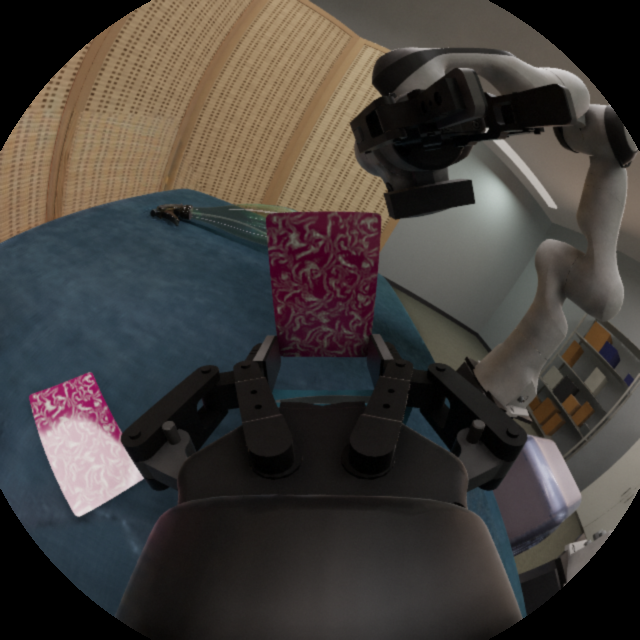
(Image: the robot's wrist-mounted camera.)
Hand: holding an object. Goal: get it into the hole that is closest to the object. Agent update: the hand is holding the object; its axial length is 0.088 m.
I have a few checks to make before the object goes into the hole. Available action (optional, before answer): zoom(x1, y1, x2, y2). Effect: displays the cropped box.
zoom(160, 170, 440, 450)
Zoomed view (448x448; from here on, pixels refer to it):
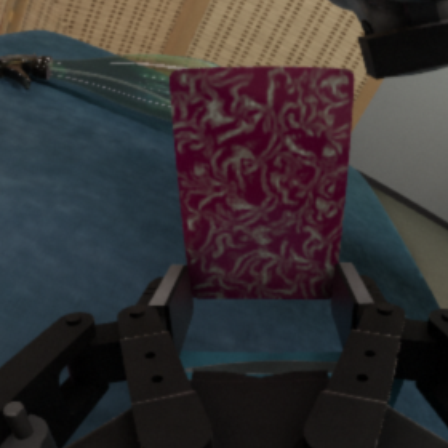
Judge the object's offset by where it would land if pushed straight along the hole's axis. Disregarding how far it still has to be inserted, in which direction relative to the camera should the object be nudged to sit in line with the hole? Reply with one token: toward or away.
toward
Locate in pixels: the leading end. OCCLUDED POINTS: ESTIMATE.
[262, 299]
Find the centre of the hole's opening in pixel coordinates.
[280, 367]
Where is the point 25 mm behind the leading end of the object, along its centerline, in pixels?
[262, 245]
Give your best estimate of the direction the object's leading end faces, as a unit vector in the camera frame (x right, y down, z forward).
[0.01, 0.86, 0.50]
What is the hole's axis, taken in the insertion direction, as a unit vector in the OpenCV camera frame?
[0.01, 0.86, 0.51]
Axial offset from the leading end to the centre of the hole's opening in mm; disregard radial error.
6.3 mm
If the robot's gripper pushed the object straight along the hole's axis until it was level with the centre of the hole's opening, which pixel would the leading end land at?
[262, 311]
